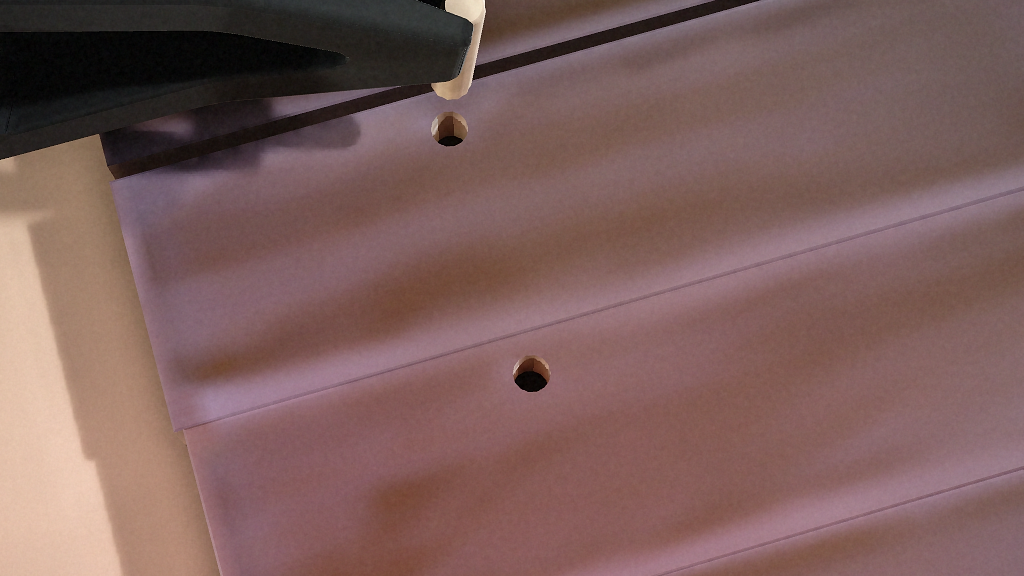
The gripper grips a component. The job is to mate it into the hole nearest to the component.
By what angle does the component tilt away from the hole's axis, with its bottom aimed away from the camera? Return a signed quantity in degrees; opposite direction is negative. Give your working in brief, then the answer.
Bottom at (450, 82)
30 mm back along its center line: (463, 5)
If it were straight, that would be at (446, 6)
The difference has a component of 0.6 px away from the camera
At about 7.58 px/mm, that's 0.6 / 7.58 = 0.1 mm
Its upper end leans asin(0.1 / 30) = 0° that way
Final answer: 0

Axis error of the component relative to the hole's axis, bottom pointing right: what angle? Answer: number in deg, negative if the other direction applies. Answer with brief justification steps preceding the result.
Bottom at (450, 82)
30 mm back along its center line: (463, 5)
If it were straight, that would be at (446, 6)
The difference has a component of 17.5 px right
At about 8.01 px/mm, that's 17.5 / 8.01 = 2.2 mm
Its upper end leans asin(2.2 / 30) = 4° that way, so its bottom points left
Final answer: -4

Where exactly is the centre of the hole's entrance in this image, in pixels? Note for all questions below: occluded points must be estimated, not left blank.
(449, 129)

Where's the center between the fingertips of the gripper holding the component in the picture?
(472, 26)

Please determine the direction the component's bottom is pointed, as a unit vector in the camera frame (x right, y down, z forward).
[-0.08, 0.23, 0.97]

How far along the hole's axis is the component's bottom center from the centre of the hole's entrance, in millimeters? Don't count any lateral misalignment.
21.9 mm

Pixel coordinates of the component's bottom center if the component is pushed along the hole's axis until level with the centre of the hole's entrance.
(453, 128)
